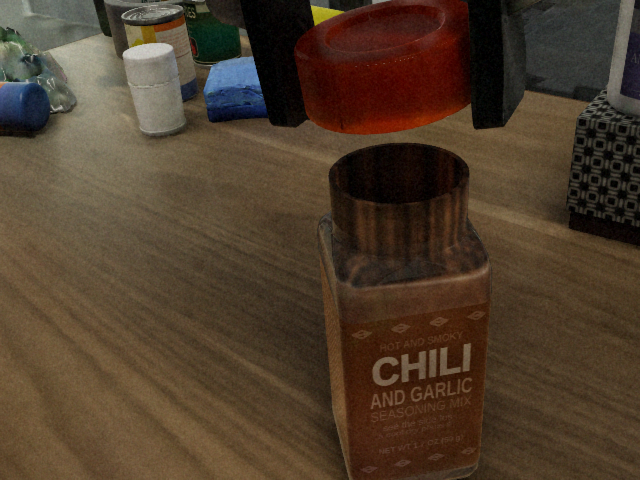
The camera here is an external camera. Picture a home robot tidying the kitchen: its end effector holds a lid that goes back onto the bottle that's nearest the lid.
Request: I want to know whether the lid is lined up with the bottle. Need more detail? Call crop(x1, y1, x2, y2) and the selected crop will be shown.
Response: crop(260, 0, 600, 340)
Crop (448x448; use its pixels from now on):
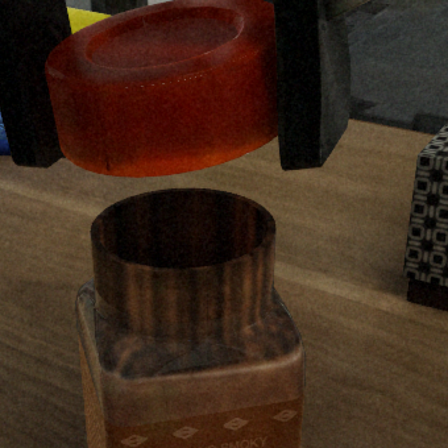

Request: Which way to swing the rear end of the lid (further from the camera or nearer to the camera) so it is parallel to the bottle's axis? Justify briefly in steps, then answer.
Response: If it were straight, the lid would be seen about 69° from end-on
It's seen about 67° from end-on
Its rear end leans 69 - 67 = 2° nearer to the camera, so its bottom points further from the camera
Answer: further

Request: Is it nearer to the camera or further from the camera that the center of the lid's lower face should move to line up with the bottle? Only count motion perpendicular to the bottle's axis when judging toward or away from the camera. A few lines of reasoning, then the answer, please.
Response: Bottom at (176, 121), bottle at (182, 226)
Gap along the axis ≈ 22.8 mm
Pushed straight on, it lands at (178, 230)
Its miss has a component of 3.8 px nearer to the camera
Scale that way ≈ 2.29 px/mm
Offset = 3.8 / 2.29 = 1.7 mm
Answer: further

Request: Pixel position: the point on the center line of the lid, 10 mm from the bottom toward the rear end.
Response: (168, 70)

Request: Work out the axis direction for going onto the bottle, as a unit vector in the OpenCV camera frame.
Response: [0.08, 0.84, 0.53]

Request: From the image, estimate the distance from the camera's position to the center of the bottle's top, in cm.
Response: 18.7 cm

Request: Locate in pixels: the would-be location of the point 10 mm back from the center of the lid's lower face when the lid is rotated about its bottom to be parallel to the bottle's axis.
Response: (175, 68)
